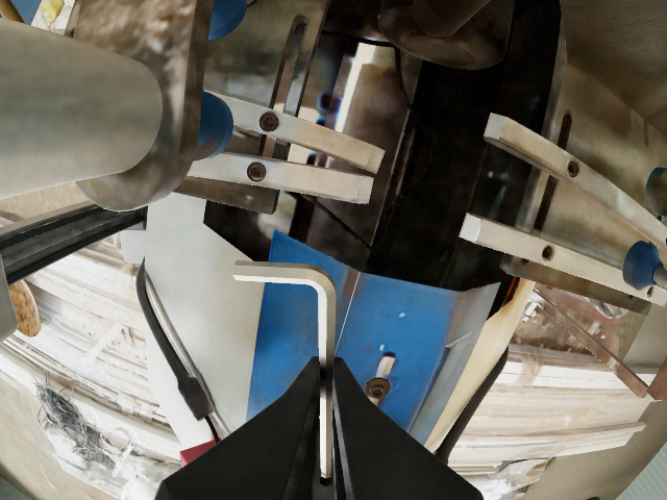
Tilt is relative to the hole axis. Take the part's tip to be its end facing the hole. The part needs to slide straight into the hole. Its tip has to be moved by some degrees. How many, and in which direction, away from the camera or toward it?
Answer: 9 degrees, toward the camera.
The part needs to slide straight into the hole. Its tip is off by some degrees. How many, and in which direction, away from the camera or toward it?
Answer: 9 degrees, away from the camera.
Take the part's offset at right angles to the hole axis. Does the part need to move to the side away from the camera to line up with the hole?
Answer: No
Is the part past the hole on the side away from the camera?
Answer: Yes
